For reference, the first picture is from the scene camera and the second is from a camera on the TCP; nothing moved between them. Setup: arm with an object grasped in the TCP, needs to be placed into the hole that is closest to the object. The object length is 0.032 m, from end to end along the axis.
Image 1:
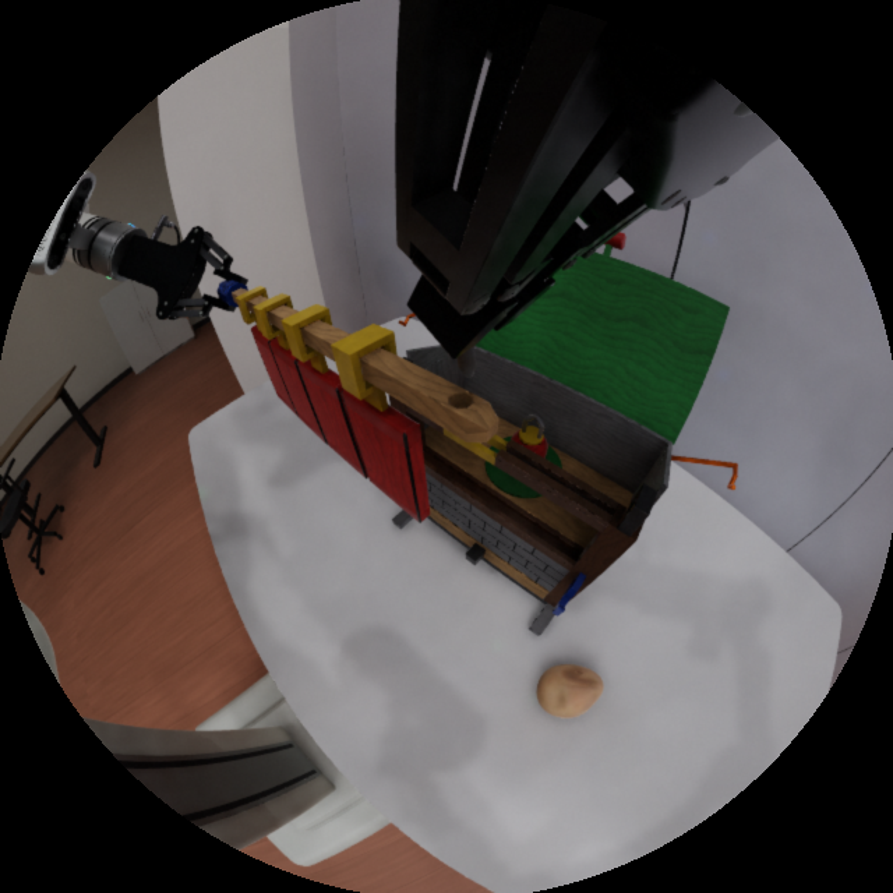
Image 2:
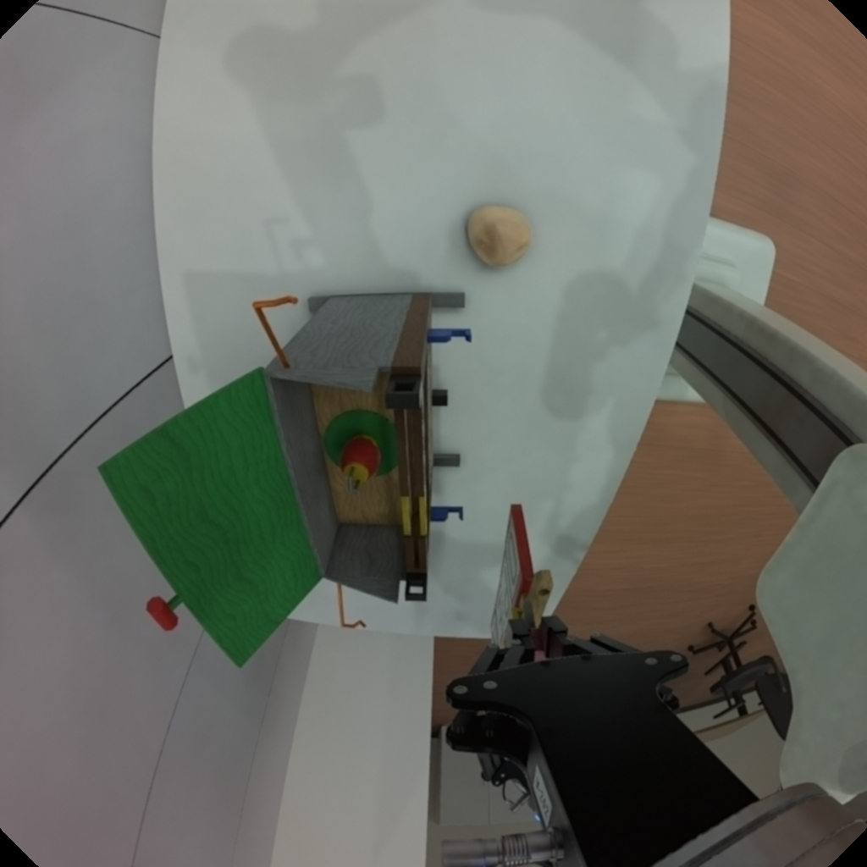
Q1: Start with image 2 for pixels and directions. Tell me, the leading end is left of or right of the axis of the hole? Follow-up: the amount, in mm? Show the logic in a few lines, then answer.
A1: Leading end at x=526, y=599, hole at x=543, y=592
Gap along the axis ≈ 1.3 mm
Pushed straight in, it lands at x=526, y=597
Its miss has a component of 17.6 px left
Scale that way ≈ 1.91 px/mm
Offset = 17.6 / 1.91 = 9.2 mm
Answer: 9.2 mm left
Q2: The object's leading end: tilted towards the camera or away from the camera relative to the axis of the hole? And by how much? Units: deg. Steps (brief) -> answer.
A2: If it were straight, the object would be seen about 58° from end-on
It's seen about 67° from end-on
Its back end leans 67 - 58 = 9° away from the camera, so its leading end points towards the camera
Answer: 9° towards
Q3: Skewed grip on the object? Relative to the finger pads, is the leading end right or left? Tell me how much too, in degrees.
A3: 0°
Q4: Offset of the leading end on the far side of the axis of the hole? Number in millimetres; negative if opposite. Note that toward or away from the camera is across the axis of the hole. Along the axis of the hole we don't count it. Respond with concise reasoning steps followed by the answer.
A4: Image 2: leading end at x=526, y=599, hole at x=543, y=592
Image 1: leading end at x=469, y=376, hole at x=460, y=400
Let g be the gap along the axis, d the offset away from image 2's camera, and s the offset to the right in image 2
s ≈ -9.2 mm
In image 2 it looks 1.8 mm out along the axis: 0.85 g + 0.53 d + 0.01 s = 1.8
In image 1 it looks 2.4 mm across the axis (right is positive): -0.91 d - 0.42 s = 2.4
Solving: g = 1.2 mm, d = 1.6 mm
Answer: 1.6
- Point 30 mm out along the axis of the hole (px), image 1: x=459, y=291
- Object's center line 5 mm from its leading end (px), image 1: x=466, y=361
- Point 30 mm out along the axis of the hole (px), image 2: x=551, y=642
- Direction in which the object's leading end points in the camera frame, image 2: [-0.01, -0.67, 0.74]
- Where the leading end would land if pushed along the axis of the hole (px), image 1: x=469, y=380
